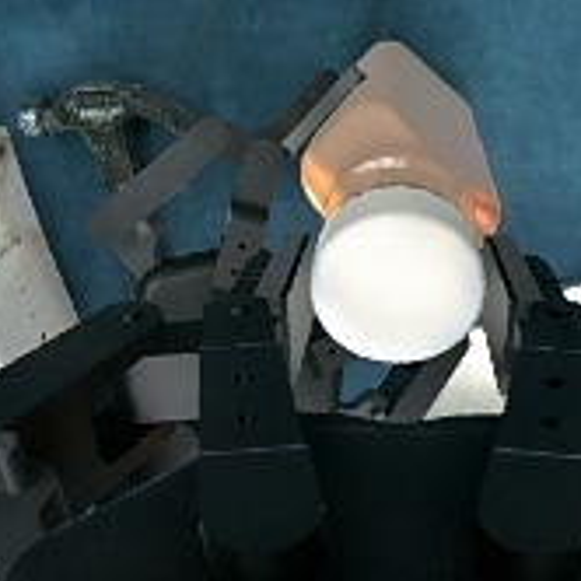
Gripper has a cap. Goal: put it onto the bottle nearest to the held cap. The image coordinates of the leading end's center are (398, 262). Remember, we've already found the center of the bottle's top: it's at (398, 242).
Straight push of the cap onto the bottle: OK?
Yes. It's lined up and straight, so push it straight on.
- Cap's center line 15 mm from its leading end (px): (397, 293)
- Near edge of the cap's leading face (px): (403, 185)
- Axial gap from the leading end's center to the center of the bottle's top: 10.5 mm
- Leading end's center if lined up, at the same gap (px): (397, 261)
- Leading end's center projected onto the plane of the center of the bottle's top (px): (399, 243)
